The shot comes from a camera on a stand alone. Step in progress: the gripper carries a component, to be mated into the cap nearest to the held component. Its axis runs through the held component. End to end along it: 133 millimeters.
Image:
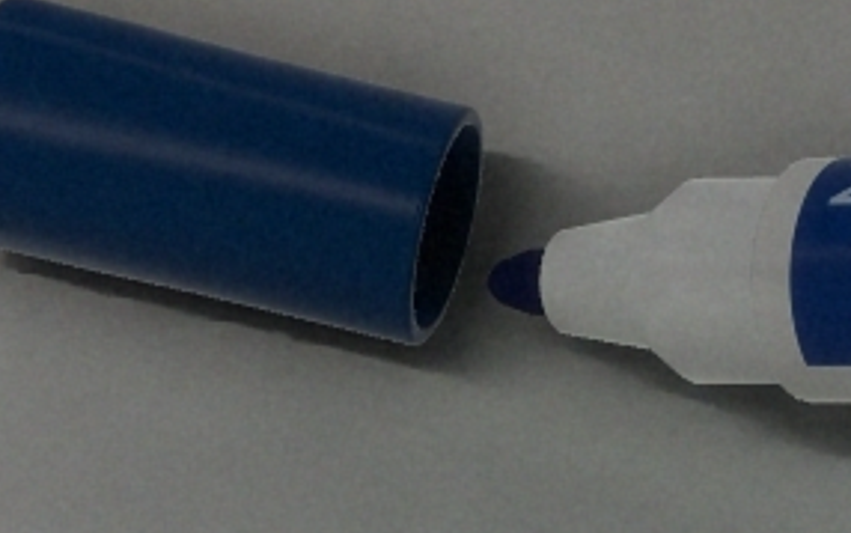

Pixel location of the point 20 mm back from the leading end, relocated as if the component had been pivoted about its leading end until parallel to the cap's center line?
[781, 353]
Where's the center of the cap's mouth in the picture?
[447, 227]
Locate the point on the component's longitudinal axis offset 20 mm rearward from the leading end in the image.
[754, 280]
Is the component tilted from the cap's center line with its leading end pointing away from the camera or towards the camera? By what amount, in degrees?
away, 21°
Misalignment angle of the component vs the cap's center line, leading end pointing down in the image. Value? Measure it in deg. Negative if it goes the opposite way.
12
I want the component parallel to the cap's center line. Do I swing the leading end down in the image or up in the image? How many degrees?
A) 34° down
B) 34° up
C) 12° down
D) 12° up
D
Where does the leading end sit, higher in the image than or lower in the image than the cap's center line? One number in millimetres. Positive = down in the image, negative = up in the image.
3
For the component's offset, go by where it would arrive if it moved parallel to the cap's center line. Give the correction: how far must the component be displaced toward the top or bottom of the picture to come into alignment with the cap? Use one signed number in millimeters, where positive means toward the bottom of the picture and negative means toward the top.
-3 mm
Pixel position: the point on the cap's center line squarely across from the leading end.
[500, 240]
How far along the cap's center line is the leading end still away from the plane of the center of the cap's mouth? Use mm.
4 mm
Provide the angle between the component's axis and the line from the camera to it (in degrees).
58°
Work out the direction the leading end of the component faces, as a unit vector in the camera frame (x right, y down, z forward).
[-0.85, -0.01, 0.52]
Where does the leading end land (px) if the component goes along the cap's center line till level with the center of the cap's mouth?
[435, 269]
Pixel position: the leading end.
[488, 282]
